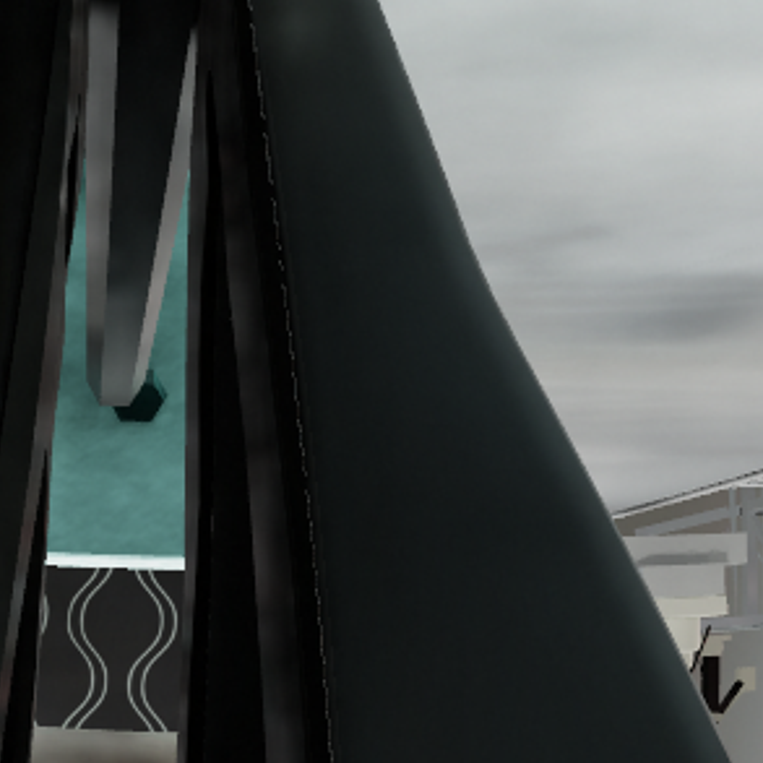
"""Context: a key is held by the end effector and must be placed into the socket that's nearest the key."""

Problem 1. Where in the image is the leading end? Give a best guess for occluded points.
[115, 381]
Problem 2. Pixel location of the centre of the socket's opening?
[136, 394]
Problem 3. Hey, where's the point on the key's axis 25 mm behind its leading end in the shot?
[118, 349]
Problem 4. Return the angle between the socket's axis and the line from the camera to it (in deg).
11
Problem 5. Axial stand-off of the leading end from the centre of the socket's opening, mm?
Can't tell exactly when looking along the axis: about 0 to 9 mm. A side view would settle it.
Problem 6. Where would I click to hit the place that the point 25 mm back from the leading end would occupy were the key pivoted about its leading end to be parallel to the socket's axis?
[108, 347]
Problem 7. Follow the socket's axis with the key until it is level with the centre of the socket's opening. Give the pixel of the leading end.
[115, 383]
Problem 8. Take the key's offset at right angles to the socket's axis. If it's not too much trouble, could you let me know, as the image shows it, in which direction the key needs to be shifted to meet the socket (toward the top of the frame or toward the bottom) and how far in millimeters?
Toward the bottom of the frame, 2 mm
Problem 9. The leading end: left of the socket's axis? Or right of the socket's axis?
Left
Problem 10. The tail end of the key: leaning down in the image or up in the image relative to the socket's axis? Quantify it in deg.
1° down
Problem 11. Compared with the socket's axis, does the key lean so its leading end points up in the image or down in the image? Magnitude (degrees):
1° up
